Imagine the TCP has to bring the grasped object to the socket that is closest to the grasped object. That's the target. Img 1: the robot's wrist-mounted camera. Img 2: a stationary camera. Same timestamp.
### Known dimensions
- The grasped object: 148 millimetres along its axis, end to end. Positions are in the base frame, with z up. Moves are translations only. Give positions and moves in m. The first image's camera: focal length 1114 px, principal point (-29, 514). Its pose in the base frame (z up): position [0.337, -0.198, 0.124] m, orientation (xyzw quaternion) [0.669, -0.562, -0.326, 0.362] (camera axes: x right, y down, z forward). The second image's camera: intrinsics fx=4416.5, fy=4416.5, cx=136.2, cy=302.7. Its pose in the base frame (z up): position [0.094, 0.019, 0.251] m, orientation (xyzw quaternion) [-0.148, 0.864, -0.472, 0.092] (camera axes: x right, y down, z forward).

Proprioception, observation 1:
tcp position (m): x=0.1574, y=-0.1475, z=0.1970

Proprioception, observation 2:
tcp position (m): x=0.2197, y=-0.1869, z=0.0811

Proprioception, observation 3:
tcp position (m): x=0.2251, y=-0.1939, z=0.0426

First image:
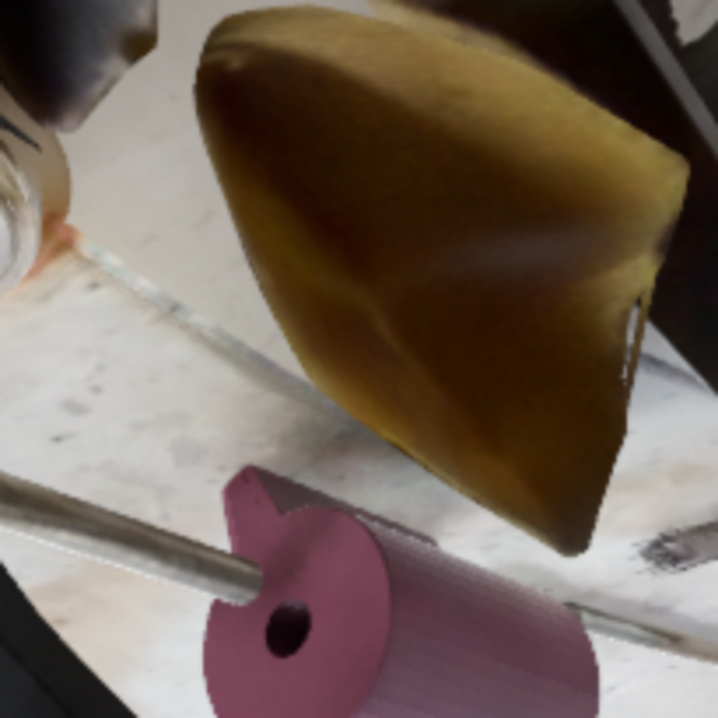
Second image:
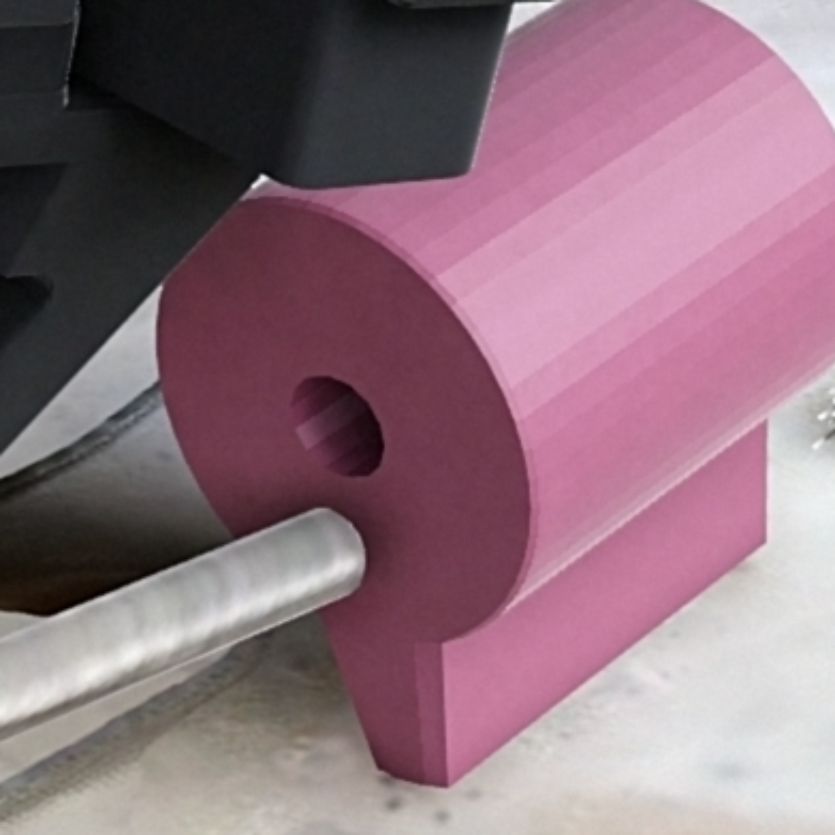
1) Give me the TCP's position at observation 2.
x=0.2197, y=-0.1869, z=0.0811

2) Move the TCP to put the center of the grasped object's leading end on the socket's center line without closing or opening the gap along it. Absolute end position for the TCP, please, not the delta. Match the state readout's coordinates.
x=0.2285, y=-0.1953, z=0.0512

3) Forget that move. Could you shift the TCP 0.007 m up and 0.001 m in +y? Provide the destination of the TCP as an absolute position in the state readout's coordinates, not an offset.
x=0.2251, y=-0.1929, z=0.0496
